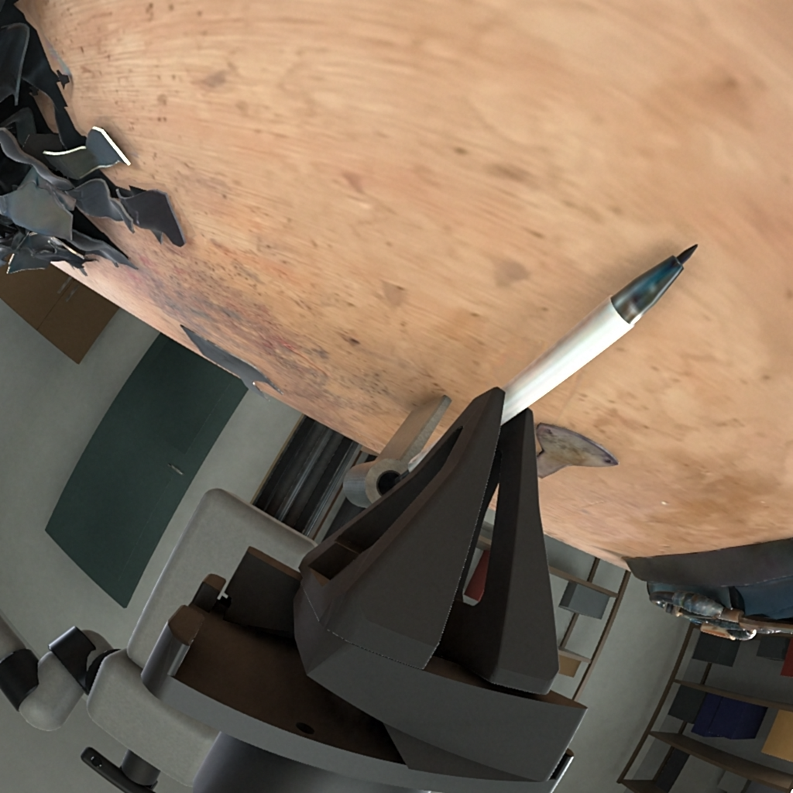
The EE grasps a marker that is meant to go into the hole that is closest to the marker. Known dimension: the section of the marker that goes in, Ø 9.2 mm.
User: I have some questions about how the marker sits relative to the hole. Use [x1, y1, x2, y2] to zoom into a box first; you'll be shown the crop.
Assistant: [350, 430, 450, 530]
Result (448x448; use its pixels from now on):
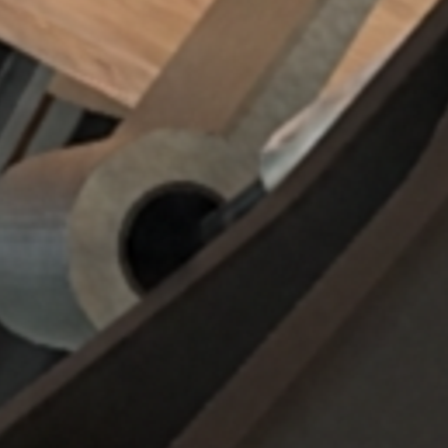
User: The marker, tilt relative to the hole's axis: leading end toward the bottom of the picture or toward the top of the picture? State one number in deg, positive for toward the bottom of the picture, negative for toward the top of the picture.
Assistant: 16.6
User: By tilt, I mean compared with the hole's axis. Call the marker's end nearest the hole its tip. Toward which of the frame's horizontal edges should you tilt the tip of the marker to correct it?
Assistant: Toward the top edge
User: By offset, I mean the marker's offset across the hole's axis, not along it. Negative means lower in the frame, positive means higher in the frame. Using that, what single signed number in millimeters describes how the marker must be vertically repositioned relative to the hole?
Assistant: -1 mm
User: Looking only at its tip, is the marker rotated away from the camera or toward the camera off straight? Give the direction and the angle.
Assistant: Toward the camera, 6.9°
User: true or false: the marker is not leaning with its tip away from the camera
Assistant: true
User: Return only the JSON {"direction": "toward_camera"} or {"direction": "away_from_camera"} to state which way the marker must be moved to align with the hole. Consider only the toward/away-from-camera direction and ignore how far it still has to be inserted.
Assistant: {"direction": "toward_camera"}
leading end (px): [214, 235]
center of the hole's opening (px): [182, 247]
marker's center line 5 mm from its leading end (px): [235, 220]
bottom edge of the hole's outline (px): [183, 306]
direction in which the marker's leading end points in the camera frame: [-0.42, 0.48, 0.77]
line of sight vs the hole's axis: 18.9°
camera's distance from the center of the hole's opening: 18.3 cm
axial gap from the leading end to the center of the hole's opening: 2 mm
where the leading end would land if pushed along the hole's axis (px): [207, 235]
